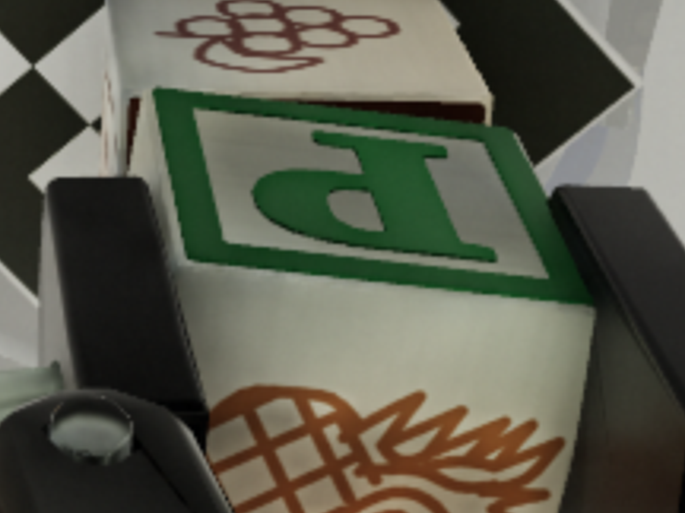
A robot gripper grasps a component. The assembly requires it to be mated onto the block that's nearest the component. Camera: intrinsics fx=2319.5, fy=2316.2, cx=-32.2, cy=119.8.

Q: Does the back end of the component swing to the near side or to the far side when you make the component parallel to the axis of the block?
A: near side
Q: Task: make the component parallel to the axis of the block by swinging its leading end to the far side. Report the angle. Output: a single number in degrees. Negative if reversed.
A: 4
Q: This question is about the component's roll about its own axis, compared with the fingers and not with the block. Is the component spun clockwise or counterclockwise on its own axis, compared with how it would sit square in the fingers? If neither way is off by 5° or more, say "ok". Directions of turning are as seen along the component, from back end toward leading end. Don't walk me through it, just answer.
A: clockwise
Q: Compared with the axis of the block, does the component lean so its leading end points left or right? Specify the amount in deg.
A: 0°
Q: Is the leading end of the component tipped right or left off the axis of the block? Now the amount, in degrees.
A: 0°
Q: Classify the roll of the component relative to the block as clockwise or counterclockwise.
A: clockwise
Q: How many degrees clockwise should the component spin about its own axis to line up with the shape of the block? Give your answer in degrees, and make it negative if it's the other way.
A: -7
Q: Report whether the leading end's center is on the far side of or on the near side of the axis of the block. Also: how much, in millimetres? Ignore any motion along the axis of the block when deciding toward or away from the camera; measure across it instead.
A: near side, 1 mm
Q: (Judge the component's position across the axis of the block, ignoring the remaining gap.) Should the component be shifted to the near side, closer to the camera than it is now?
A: No
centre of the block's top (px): [296, 263]
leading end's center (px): [295, 269]
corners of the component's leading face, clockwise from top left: [143, 80], [517, 124], [437, 444], [85, 407]
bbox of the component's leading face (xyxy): [85, 80, 517, 444]
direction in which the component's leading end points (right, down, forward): [-0.01, -0.41, 0.91]
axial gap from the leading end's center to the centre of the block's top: 2 mm
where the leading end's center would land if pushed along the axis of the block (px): [292, 257]
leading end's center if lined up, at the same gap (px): [299, 275]
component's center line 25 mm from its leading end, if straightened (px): [336, 418]
